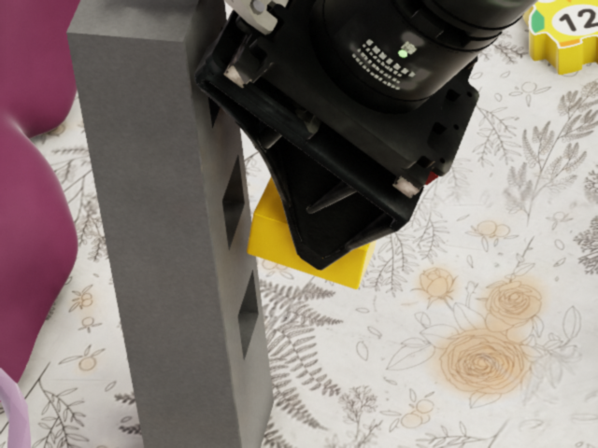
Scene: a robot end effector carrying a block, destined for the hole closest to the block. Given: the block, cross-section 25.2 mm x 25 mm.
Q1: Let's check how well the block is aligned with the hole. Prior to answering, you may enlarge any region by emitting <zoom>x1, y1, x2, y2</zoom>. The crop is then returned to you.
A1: <zoom>220, 110, 480, 370</zoom>
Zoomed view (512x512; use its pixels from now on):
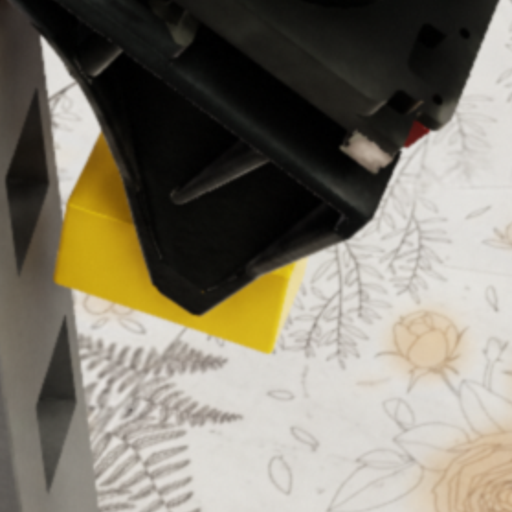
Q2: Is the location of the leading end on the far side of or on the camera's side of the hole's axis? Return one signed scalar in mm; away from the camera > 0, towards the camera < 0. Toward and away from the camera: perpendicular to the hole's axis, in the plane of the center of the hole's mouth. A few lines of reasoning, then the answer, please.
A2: Leading end at x=77, y=204, hole at x=27, y=182
Gap along the axis ≈ 9.7 mm
Pushed straight in, it lands at x=33, y=199
Its miss has a component of 7.1 px away from the camera
Scale that way ≈ 1.08 px/mm
Offset = 7.1 / 1.08 = 6.6 mm
Final answer: 6.6
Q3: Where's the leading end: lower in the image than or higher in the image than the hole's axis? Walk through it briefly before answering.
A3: Leading end at x=77, y=204, hole at x=27, y=182
Gap along the axis ≈ 9.7 mm
Pushed straight in, it lands at x=33, y=199
Its miss has a component of 17.1 px down in the image
Scale that way ≈ 4.7 px/mm
Offset = 17.1 / 4.7 = 3.6 mm
Final answer: lower
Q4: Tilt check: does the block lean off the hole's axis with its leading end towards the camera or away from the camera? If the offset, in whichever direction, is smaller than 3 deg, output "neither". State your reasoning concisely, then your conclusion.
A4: If it were straight, the block would be seen about 77° from end-on
It's seen about 82° from end-on
Its tail end leans 82 - 77 = 5° away from the camera, so its leading end points towards the camera
Final answer: towards
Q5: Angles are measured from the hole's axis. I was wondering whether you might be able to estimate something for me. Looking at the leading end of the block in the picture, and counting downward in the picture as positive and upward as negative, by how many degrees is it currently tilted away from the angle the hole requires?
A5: -13°
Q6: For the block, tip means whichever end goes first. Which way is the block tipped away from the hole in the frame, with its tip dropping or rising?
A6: rising
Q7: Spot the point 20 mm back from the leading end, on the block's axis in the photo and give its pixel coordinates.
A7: x=165, y=233
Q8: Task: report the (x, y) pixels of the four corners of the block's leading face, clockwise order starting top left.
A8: x=102, y=124, x=88, y=205, x=51, y=283, x=65, y=202
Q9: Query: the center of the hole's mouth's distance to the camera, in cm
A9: 96.0 cm
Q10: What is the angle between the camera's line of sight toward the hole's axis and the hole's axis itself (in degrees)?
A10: 77
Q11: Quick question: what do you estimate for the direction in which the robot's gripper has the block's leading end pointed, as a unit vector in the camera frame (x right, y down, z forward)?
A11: [-0.94, -0.31, 0.12]
